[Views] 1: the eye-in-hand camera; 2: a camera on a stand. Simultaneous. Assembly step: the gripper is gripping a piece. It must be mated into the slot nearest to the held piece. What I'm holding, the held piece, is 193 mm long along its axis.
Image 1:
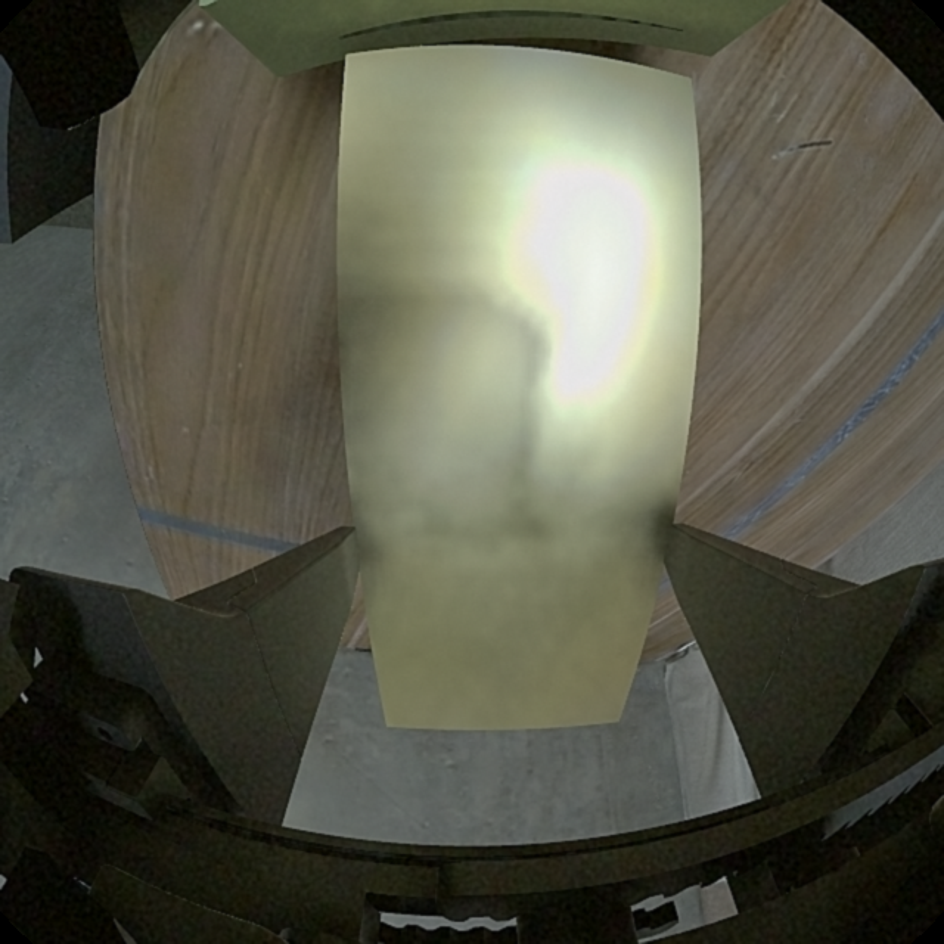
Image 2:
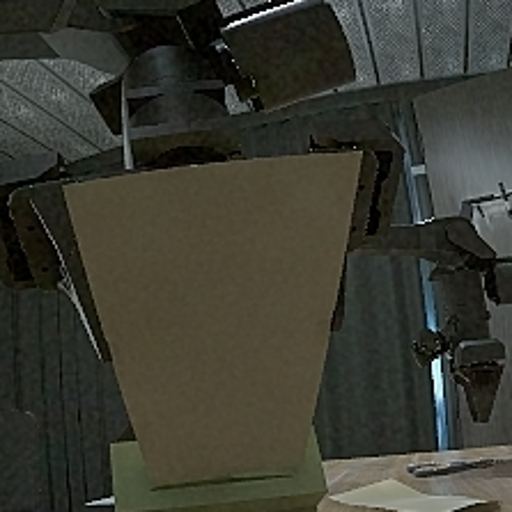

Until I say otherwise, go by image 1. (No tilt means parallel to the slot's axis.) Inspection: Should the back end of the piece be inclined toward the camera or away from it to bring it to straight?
The back end should be inclined 5° away from the camera.
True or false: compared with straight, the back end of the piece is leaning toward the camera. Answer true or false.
true
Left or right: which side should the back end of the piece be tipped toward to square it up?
Right
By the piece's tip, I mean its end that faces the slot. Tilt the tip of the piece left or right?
Left
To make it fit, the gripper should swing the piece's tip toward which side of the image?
Left
